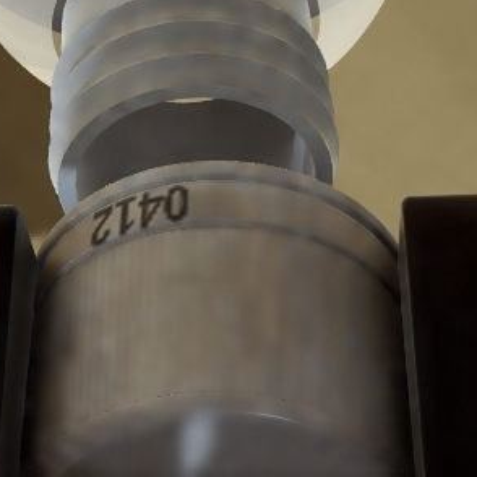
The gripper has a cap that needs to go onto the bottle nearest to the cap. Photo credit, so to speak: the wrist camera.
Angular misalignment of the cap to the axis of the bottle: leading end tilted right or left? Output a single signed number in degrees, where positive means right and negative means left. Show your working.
Leading end at (220, 301)
10 mm back along its center line: (219, 396)
If it were straight, that would be at (228, 402)
The difference has a component of 8.4 px left
At about 12.62 px/mm, that's 8.4 / 12.62 = 0.7 mm
Its tail end leans asin(0.7 / 10) = 4° that way, so its leading end points right
Answer: 4
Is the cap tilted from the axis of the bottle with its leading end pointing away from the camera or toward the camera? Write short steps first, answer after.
Leading end at (220, 301)
10 mm back along its center line: (219, 396)
If it were straight, that would be at (228, 402)
The difference has a component of 6.3 px toward the camera
At about 7.5 px/mm, that's 6.3 / 7.5 = 0.8 mm
Its tail end leans asin(0.8 / 10) = 5° that way, so its leading end points away from the camera
Answer: away
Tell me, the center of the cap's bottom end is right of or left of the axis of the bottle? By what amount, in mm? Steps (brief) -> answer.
Leading end at (220, 301), bottle at (195, 183)
Gap along the axis ≈ 13.3 mm
Pushed straight on, it lands at (212, 183)
Its miss has a component of 16.5 px right
Scale that way ≈ 11.04 px/mm
Offset = 16.5 / 11.04 = 1.5 mm
Answer: right, 1.5 mm
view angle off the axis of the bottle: 48 degrees
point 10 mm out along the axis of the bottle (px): (201, 270)
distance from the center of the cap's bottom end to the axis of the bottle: 1.5 mm
